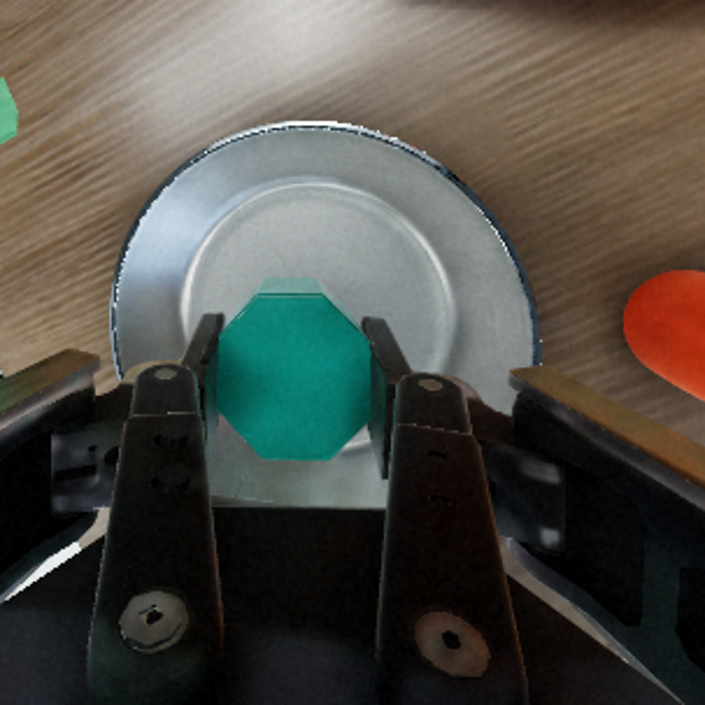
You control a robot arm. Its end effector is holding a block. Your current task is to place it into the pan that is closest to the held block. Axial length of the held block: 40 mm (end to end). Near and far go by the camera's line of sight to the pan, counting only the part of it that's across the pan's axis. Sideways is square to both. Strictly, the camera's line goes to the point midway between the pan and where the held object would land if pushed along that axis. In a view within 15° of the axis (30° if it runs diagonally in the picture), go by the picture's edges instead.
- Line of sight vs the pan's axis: 19°
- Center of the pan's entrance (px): (304, 333)
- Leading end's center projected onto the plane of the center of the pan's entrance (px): (296, 330)
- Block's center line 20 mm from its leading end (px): (293, 355)
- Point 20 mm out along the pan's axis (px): (295, 355)

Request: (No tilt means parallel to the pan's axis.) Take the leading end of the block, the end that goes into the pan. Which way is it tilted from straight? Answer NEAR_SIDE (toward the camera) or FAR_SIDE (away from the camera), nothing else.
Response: FAR_SIDE

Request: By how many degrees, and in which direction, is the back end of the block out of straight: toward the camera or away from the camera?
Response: 9°, toward the camera
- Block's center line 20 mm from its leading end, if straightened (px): (282, 363)
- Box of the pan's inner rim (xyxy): [117, 129, 529, 539]
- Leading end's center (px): (292, 339)
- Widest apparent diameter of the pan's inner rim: 427 px
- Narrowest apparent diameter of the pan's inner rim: 394 px
